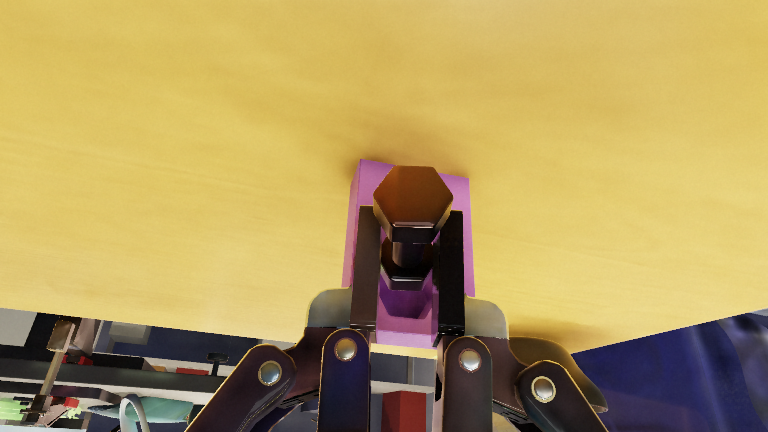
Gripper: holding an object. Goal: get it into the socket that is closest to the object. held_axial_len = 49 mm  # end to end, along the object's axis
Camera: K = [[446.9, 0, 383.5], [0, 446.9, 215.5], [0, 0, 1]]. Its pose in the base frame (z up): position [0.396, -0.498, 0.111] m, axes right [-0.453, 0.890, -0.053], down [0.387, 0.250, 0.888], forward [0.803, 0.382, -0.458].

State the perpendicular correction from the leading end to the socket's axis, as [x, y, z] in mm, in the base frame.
[-1.1, 4.8, 2.1]

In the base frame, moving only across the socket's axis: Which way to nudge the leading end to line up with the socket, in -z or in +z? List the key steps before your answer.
Move right ≈ 4.8 mm, along [-0.22, 0.97, -0.05]
Move down in the image ≈ 2.4 mm, along [-0.01, 0.05, 1.00]
z: 4.8 × -0.05 + 2.4 × 1.0 = 2.2 mm
=> +z

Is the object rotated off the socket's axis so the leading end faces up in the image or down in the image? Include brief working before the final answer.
Leading end at [405, 267]
30 mm back along its center line: [409, 227]
If it were straight, that would be at [434, 233]
The difference has a component of 4.6 px up in the image
At about 3.03 px/mm, that's 4.6 / 3.03 = 1.5 mm
Its rear end leans asin(1.5 / 30) = 3° that way, so its leading end points down in the image
=> Down

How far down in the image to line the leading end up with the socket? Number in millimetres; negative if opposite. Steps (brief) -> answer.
Leading end at [405, 267], socket at [407, 285]
Gap along the axis ≈ 13.8 mm
Pushed straight in, it lands at [395, 279]
Its miss has a component of 5.9 px up in the image
Scale that way ≈ 2.5 px/mm
Offset = 5.9 / 2.5 = 2.4 mm
=> 2.4

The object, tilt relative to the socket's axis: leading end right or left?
Right

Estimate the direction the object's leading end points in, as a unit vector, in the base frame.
[0.89, 0.46, 0.04]

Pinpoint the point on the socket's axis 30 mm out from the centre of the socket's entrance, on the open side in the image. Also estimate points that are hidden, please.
[434, 258]

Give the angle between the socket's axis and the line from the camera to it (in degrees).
25 degrees

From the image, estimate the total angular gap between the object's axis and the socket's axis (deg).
15 degrees
